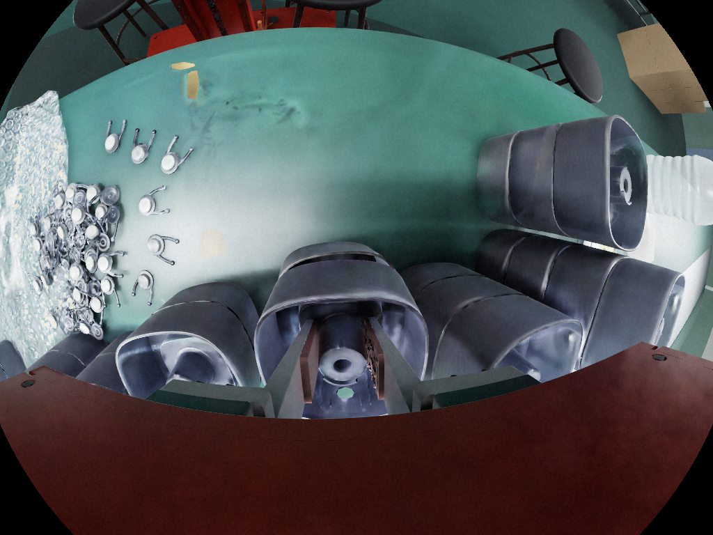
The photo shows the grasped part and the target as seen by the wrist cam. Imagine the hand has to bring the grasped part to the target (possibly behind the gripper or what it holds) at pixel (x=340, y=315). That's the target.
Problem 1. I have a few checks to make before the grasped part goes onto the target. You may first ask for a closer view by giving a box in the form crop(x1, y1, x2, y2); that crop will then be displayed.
crop(210, 210, 460, 460)
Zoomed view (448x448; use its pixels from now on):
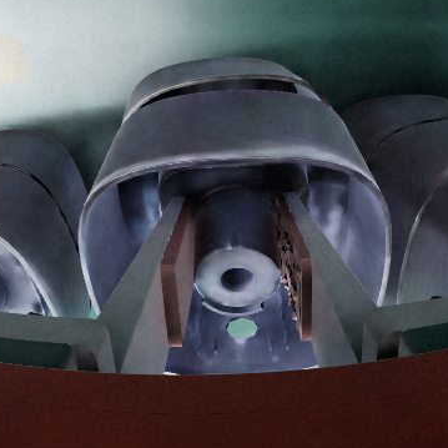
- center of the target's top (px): (234, 190)
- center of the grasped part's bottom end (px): (234, 202)
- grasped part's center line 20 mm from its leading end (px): (235, 239)
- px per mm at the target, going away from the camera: 2.5
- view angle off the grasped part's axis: 35 degrees
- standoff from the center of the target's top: 10.1 mm
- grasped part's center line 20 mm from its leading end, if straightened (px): (244, 231)
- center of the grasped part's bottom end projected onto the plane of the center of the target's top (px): (230, 190)
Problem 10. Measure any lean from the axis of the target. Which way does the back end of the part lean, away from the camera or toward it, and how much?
Away from the camera, 6 degrees.
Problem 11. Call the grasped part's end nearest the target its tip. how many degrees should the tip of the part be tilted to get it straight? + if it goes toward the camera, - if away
-6°
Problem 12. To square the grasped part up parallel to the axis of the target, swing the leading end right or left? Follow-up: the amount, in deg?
10 degrees left
